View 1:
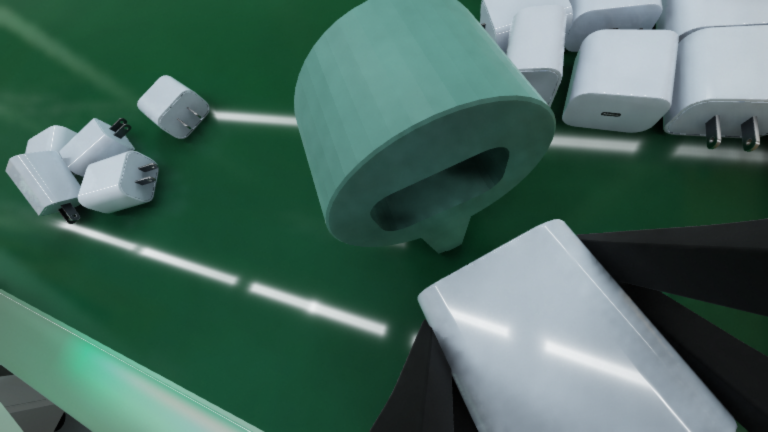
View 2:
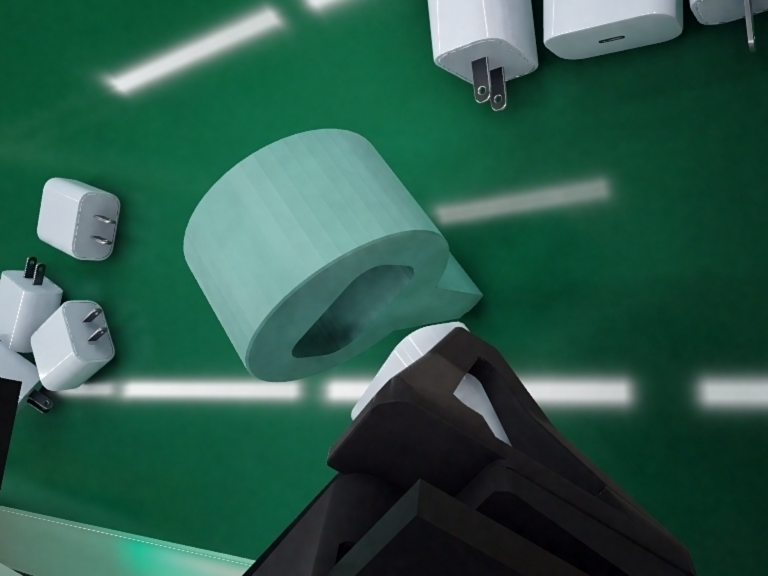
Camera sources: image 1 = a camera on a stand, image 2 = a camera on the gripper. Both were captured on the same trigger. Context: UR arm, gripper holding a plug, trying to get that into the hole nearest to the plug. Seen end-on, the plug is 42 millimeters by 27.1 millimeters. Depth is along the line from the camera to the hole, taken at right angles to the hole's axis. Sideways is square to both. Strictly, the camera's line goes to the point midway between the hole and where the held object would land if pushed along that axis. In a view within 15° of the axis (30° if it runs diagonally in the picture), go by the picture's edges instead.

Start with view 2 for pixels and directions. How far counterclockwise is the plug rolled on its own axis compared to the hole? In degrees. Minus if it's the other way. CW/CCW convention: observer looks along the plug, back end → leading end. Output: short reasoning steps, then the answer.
Across its leading end, its midline runs from (374, 413) to (441, 321)
Matched to the hole, that would run from (365, 415) to (450, 321)
So it's rolled about 11° counterclockwise
=> 11
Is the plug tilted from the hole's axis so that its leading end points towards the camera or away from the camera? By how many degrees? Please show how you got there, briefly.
Leading end at (405, 370)
10 mm back along its center line: (424, 397)
If it were straight, that would be at (424, 398)
The difference has a component of 0.9 px towards the camera
At about 0.8 px/mm, that's 0.9 / 0.8 = 1.1 mm
Its back end leans asin(1.1 / 10) = 6° that way, so its leading end points away from the camera
=> 6 deg away
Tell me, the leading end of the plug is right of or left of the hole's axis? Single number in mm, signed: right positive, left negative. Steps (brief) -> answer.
Leading end at (405, 370), hole at (353, 312)
Gap along the axis ≈ 24.6 mm
Pushed straight in, it lands at (362, 306)
Its miss has a component of 11.1 px right
Scale that way ≈ 3.26 px/mm
Offset = 11.1 / 3.26 = 3.4 mm
=> 3.4
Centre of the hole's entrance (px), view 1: (439, 195)
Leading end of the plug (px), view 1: (487, 264)
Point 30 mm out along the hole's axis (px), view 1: (486, 286)
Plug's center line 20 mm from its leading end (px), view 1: (532, 336)
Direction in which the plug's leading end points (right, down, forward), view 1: [-0.37, -0.79, 0.49]
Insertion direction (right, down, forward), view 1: [-0.33, -0.85, 0.41]
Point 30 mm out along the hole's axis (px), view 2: (406, 392)
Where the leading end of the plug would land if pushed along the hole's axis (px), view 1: (449, 192)
